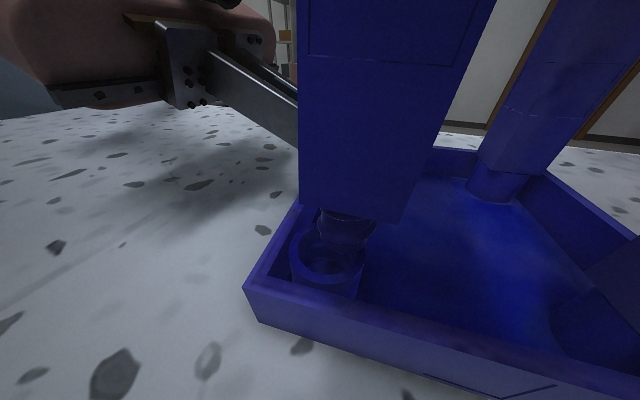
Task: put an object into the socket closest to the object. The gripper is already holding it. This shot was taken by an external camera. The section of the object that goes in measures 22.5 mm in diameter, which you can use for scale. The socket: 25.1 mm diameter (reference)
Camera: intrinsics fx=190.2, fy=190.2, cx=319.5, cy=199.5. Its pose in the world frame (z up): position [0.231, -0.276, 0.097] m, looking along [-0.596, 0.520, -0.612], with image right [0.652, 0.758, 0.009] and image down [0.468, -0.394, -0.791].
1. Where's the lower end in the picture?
(343, 235)
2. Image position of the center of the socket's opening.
(326, 247)
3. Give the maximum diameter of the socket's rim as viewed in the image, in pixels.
59
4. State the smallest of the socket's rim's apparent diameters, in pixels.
48
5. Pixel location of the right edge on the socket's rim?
(356, 251)
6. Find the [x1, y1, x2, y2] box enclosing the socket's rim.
[297, 226, 356, 274]
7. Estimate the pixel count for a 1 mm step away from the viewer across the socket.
1.9
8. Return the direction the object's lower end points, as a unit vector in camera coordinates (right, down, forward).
[-0.06, 0.79, 0.62]
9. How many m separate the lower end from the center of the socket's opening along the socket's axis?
0.0024 m
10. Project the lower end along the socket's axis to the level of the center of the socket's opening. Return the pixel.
(342, 238)
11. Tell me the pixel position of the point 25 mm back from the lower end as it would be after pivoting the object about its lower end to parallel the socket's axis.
(348, 188)
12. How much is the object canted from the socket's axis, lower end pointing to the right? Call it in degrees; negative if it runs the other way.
-3
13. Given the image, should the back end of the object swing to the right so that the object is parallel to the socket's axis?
No
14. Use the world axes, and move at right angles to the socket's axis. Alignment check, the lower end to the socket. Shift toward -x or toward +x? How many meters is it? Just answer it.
0.0009 m -x
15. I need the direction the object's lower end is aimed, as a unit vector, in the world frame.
[-0.04, -0.03, -1.00]
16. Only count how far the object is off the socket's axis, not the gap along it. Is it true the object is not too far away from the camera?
No
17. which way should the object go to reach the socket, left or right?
left
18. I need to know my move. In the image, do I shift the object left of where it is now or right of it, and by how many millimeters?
Left of it, 6.5 mm
